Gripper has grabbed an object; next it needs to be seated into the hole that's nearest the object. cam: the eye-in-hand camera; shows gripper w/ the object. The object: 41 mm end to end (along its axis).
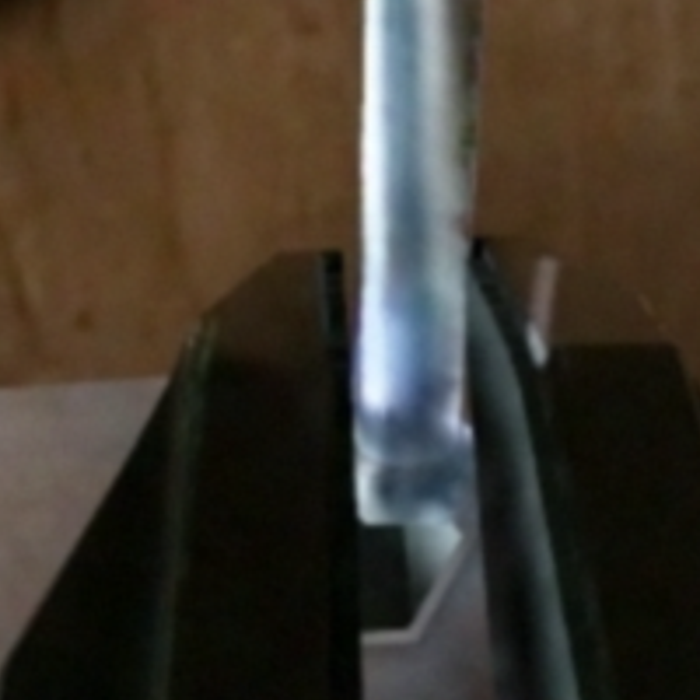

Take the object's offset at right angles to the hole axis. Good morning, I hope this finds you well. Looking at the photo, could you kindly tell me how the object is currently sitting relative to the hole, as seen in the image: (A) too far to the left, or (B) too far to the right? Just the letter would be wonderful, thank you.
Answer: B

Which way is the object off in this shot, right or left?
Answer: It's off to the right.

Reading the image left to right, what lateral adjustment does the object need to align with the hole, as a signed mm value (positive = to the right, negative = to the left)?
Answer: -5 mm

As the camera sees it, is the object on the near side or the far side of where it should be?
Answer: the far side

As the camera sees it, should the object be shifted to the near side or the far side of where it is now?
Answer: the near side

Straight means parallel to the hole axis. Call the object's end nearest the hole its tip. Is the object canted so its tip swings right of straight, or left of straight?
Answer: Left

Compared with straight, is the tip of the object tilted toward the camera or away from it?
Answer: The tip is tilted 12° toward the camera.
